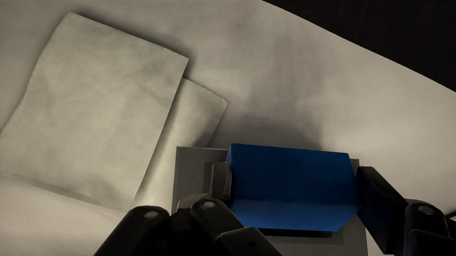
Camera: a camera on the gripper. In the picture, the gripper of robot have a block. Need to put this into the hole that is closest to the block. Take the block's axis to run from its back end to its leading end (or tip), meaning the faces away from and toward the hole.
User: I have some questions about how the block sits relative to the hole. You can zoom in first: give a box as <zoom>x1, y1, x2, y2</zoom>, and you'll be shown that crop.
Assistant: <zoom>130, 46, 340, 256</zoom>
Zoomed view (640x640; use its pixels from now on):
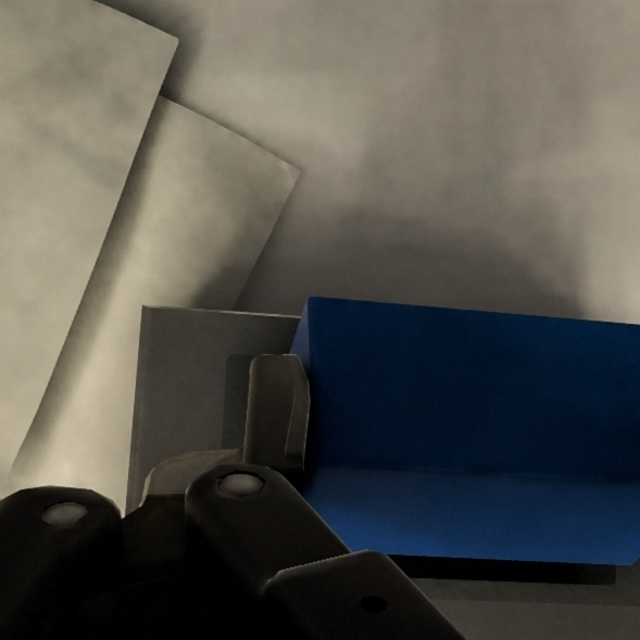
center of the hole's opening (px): (438, 479)
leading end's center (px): (449, 477)
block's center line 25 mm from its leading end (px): (498, 401)
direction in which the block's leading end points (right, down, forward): [-0.19, 0.62, 0.76]
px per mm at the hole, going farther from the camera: 5.5
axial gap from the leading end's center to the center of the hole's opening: 6.6 mm
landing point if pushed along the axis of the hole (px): (438, 482)
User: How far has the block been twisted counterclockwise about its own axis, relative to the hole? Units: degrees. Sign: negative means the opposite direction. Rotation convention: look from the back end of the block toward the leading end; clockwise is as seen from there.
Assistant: 0
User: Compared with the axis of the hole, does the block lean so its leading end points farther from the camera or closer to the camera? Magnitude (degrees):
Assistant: closer, 10°
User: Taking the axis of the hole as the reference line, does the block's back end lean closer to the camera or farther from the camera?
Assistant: farther
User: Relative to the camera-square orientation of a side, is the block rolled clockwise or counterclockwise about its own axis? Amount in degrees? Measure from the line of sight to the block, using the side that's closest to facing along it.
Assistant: counterclockwise, 35°
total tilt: 20°
